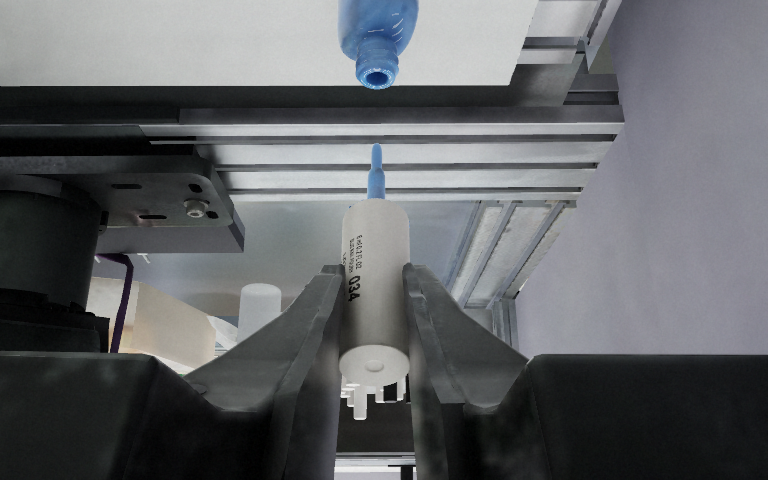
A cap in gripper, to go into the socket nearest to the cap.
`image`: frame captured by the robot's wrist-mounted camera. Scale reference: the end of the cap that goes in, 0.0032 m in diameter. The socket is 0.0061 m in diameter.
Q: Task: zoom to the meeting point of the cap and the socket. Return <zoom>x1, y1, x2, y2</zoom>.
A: <zoom>280, 20, 500, 240</zoom>
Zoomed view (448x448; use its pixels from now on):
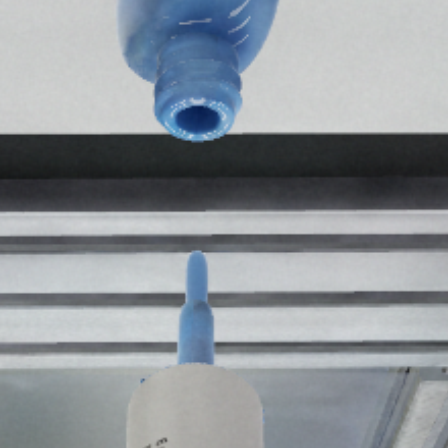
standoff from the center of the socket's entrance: 0.019 m
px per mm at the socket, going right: 7.0
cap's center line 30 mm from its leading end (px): (195, 392)
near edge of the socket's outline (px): (197, 107)

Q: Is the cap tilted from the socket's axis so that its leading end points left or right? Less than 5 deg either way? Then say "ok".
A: ok

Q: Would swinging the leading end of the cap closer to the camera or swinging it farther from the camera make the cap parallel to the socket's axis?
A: closer

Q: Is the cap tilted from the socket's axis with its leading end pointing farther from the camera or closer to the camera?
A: farther
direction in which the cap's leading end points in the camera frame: [0.00, -0.68, 0.73]
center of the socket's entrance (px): (197, 120)
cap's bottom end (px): (197, 254)
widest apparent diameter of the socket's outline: 43 px
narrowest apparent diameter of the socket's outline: 26 px
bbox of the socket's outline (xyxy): [176, 107, 219, 133]
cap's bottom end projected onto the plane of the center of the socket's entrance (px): (197, 144)

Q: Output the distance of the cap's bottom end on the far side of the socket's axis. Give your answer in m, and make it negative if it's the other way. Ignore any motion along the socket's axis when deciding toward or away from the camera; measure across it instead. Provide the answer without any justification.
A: 0.006

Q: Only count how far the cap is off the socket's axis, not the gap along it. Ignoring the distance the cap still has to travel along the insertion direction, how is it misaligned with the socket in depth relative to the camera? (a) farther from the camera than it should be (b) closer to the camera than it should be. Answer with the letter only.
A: a
